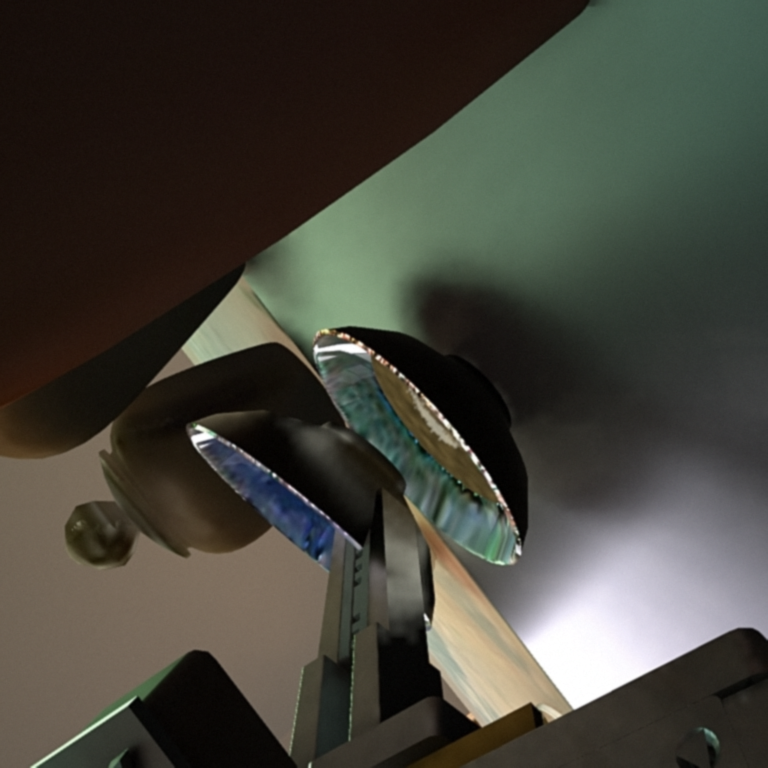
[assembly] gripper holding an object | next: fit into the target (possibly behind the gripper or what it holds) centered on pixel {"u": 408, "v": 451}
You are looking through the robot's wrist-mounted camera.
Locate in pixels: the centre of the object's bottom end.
[365, 456]
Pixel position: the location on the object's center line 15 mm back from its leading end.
[332, 496]
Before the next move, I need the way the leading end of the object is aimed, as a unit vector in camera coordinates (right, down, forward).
[0.61, -0.72, 0.32]
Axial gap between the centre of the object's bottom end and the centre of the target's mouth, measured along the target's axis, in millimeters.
10.3 mm
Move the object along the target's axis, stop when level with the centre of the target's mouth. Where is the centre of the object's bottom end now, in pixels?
[392, 433]
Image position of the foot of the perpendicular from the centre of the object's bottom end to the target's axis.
[382, 474]
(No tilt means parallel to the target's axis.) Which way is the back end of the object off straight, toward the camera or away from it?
Toward the camera, by 2°.
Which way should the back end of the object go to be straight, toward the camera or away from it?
Away from the camera, by 2°.
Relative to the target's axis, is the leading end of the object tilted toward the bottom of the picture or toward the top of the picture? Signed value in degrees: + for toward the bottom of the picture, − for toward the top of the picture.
-10
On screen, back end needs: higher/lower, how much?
Higher, 10°
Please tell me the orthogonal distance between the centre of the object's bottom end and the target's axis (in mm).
7.0 mm
